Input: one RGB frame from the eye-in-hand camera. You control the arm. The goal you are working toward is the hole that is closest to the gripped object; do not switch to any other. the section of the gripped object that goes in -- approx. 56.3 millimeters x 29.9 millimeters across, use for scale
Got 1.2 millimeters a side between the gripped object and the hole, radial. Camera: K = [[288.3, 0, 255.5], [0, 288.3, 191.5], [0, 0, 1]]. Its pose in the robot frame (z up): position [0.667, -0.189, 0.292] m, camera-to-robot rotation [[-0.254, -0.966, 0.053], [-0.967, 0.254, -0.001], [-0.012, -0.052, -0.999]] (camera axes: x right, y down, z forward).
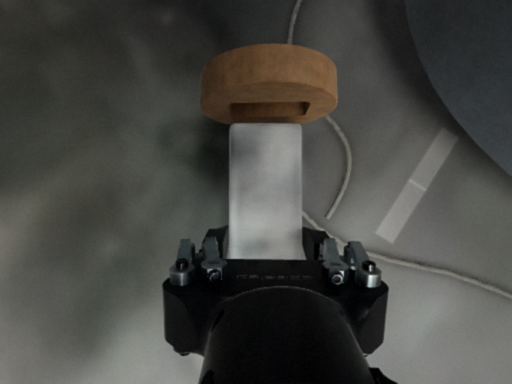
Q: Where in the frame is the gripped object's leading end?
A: (265, 126)
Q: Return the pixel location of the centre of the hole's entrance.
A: (268, 110)
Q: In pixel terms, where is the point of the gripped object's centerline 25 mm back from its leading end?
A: (265, 157)
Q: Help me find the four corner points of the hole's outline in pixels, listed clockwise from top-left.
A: (226, 103), (311, 101), (304, 116), (231, 117)
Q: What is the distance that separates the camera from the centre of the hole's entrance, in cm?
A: 22.3 cm
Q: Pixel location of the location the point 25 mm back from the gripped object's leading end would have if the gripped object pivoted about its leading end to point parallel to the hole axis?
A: (266, 157)
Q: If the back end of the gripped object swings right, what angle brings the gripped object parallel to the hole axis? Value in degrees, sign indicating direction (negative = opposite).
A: +1
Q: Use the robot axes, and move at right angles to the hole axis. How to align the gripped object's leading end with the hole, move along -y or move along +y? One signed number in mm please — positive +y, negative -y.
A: -1.9
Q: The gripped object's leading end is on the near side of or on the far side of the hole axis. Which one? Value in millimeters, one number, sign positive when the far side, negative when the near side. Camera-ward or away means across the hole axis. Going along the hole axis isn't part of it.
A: +18.1
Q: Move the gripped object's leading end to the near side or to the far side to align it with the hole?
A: near side
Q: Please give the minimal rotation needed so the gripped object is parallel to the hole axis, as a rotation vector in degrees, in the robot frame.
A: [0, 1, 1]
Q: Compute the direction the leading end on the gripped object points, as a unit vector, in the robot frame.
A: [0.97, -0.26, 0.02]
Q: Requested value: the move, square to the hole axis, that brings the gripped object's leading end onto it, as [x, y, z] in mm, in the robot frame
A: [-0.5, -1.9, 18.1]
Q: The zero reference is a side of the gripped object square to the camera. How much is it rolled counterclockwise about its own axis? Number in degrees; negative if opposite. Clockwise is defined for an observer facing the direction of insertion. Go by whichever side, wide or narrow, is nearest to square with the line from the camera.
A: -2
